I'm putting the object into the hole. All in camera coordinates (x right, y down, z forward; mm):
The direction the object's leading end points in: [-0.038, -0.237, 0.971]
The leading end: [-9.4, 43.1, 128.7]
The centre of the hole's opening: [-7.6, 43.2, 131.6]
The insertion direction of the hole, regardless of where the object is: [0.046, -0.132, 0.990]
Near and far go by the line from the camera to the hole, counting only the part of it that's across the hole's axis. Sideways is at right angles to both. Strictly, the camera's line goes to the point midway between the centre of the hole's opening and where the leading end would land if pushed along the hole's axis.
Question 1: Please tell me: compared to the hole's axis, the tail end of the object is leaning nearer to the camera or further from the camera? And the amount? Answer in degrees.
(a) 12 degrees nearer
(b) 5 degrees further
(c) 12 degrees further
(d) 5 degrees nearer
b
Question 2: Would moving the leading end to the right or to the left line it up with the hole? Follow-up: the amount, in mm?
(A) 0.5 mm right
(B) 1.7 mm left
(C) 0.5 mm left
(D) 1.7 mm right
D
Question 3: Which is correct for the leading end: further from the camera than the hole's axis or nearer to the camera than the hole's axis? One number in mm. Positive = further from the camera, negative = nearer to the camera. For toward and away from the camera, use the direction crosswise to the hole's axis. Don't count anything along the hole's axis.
-0.1
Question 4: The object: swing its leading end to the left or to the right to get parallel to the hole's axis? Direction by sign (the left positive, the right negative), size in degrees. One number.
-6
